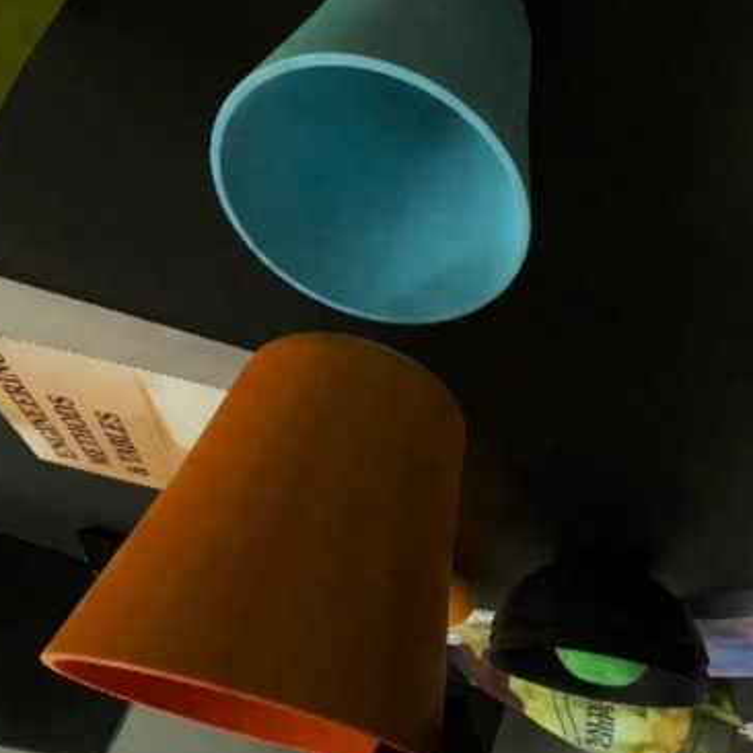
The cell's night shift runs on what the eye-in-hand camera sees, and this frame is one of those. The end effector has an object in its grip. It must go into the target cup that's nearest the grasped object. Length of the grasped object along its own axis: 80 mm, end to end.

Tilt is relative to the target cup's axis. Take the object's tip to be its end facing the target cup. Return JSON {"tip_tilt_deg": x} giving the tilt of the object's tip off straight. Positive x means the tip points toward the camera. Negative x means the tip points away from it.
{"tip_tilt_deg": -3}
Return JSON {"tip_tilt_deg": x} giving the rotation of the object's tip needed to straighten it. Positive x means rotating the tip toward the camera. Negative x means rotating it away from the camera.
{"tip_tilt_deg": 3}
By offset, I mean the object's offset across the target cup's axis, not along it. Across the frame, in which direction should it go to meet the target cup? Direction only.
left
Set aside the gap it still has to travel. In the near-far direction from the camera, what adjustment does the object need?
Move it nearer the camera.
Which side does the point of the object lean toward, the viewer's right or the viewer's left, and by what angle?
The viewer's right, 2°
